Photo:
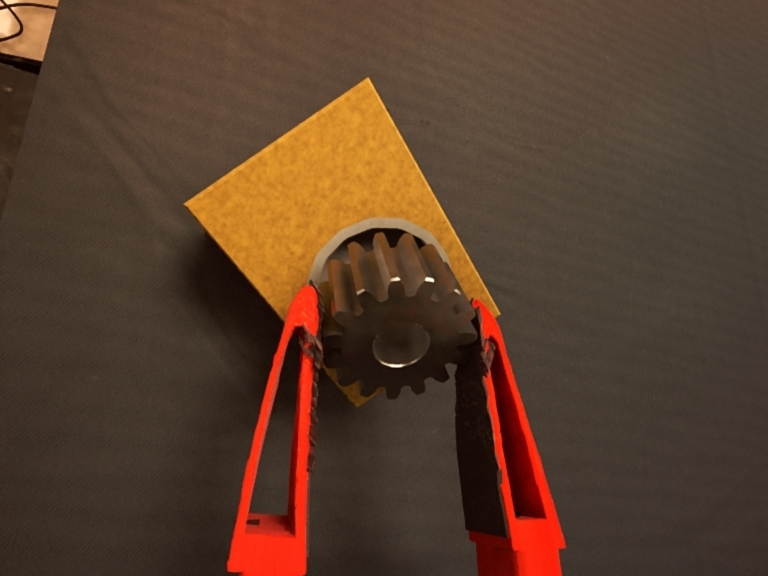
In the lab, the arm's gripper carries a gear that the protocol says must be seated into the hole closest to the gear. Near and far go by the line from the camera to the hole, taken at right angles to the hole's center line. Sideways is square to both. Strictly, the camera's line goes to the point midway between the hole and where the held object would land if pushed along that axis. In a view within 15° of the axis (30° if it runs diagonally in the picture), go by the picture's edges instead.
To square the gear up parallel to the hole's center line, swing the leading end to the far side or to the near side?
far side
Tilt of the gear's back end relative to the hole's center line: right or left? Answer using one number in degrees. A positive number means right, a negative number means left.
-6.7
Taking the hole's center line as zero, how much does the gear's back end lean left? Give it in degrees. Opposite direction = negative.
6.7
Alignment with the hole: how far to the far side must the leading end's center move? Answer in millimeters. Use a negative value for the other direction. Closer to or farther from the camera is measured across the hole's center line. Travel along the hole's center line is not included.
4
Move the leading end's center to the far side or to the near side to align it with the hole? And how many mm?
4 mm to the far side
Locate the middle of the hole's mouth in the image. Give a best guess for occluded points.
(381, 290)
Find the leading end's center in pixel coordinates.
(385, 291)
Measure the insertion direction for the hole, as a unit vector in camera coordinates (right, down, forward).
[-0.19, -0.35, 0.92]
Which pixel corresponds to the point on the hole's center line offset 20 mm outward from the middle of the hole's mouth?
(394, 314)
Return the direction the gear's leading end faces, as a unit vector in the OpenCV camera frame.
[-0.16, -0.55, 0.82]
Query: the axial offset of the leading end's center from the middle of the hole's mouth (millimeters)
11
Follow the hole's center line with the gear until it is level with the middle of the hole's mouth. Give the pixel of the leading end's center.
(379, 280)
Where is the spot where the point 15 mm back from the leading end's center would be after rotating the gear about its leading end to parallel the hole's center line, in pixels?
(396, 311)
